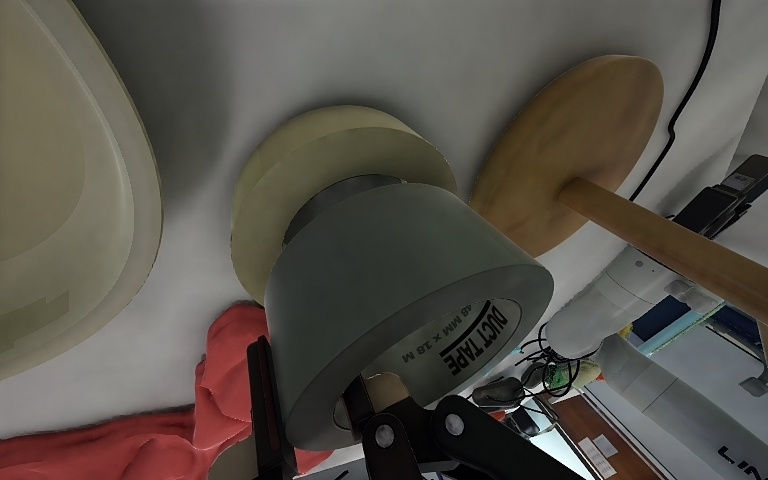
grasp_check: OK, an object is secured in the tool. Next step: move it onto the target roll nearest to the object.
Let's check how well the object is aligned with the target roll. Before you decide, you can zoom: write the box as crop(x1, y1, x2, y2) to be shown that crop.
crop(100, 30, 520, 450)
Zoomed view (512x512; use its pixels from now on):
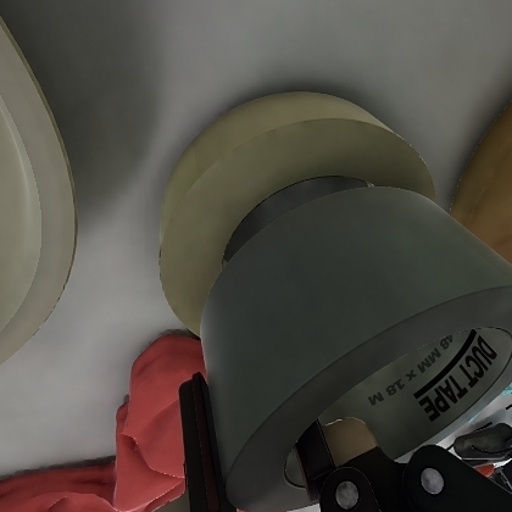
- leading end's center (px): (343, 305)
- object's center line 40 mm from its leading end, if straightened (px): (395, 396)
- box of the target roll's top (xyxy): [159, 117, 436, 354]
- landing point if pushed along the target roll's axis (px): (326, 277)
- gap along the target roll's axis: 17 mm

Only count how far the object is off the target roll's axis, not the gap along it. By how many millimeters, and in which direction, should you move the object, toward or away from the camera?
10 mm toward the camera

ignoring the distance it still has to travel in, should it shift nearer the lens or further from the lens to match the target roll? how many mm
nearer the lens, 10 mm
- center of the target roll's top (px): (319, 262)
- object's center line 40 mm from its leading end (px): (395, 396)
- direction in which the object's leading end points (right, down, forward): [-0.41, -0.60, 0.68]
